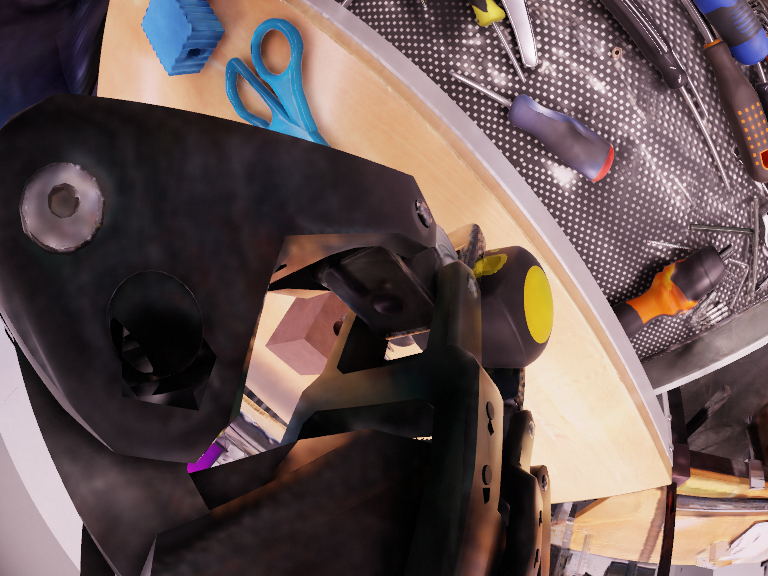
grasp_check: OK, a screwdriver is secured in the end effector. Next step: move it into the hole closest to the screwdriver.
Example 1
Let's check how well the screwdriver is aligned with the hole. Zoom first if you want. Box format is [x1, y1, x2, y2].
[300, 260, 400, 360]
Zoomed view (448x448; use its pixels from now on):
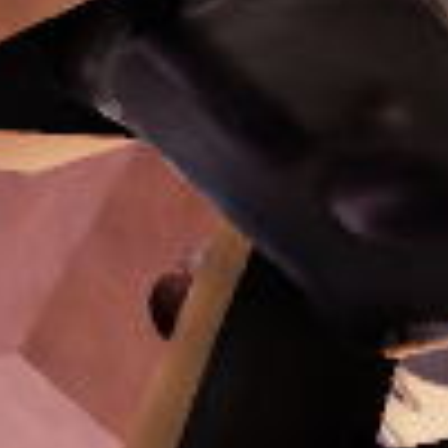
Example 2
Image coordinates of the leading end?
(188, 262)
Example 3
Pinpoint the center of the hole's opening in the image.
(178, 309)
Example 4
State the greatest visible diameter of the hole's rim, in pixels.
74 px
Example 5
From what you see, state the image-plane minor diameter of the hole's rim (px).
56 px
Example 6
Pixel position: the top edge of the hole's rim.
(169, 273)
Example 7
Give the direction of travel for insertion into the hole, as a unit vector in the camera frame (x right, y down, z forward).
[-0.73, 0.22, 0.65]
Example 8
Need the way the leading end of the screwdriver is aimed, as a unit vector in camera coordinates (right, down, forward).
[-0.65, 0.10, 0.75]
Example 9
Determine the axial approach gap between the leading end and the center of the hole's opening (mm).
2.7 mm
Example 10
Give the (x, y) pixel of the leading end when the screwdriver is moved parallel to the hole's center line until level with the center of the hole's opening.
(172, 266)
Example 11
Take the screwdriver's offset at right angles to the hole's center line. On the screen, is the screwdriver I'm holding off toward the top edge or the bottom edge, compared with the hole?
top
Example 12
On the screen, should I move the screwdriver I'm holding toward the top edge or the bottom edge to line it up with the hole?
bottom
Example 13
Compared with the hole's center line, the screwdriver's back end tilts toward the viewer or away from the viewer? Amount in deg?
Unclear from this view: probably between 22.0° toward and 7.0° away. A closer look or another angle would help.
